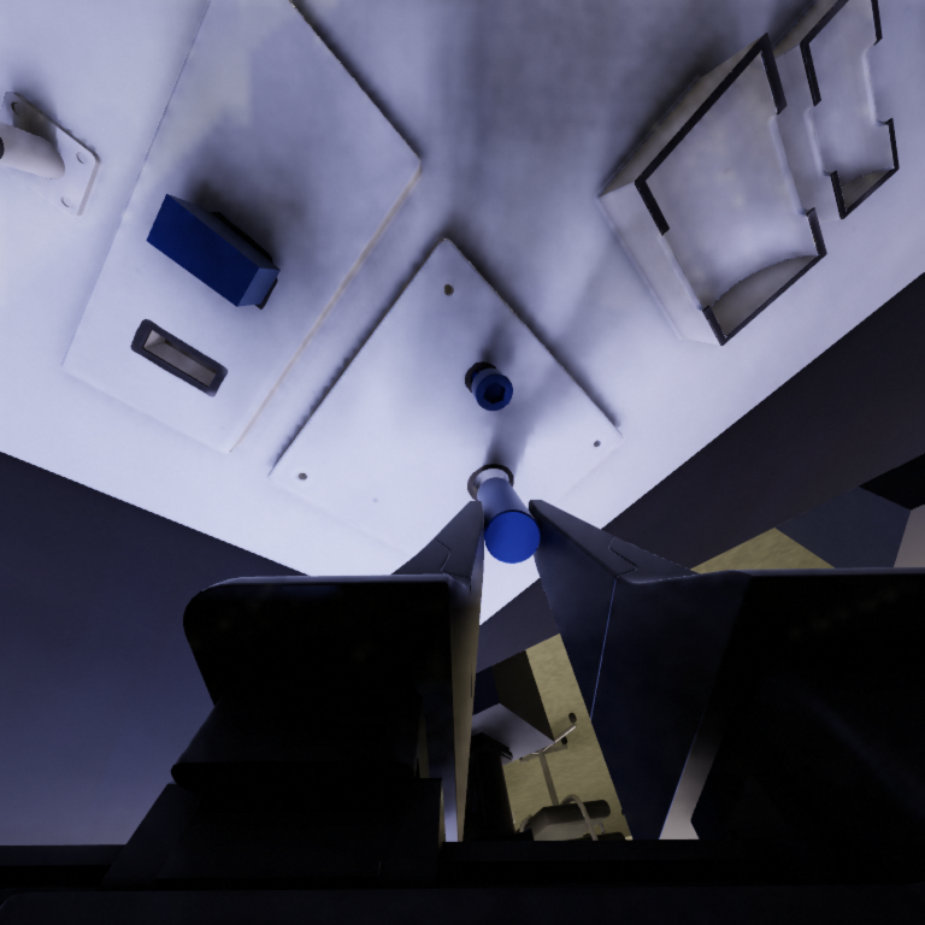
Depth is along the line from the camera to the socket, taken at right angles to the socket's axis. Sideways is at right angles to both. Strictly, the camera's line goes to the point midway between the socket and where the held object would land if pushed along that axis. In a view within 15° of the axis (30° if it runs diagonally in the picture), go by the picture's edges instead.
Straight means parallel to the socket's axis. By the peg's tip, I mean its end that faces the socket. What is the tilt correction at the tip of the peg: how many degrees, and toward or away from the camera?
24° toward the camera
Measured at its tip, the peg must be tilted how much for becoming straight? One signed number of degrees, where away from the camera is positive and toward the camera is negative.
-24°
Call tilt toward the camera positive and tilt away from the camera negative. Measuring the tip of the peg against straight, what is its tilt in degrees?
-24°
